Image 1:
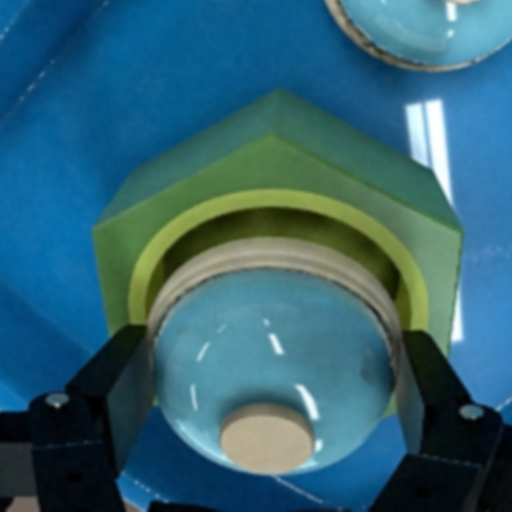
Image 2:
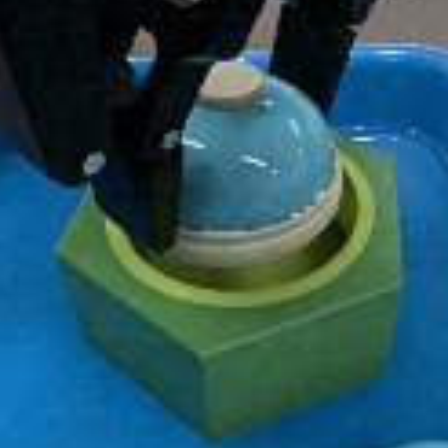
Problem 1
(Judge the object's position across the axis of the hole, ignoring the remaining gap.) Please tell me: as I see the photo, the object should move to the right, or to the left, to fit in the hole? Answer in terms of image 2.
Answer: To the right
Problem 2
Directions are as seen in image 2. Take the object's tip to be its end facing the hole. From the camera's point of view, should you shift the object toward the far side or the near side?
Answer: The near side
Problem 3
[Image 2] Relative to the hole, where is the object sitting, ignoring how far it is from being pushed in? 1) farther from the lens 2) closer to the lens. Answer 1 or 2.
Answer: 1
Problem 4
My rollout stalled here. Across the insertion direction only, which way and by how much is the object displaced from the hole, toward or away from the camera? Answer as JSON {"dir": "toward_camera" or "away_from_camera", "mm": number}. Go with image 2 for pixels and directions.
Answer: {"dir": "away_from_camera", "mm": 3.4}
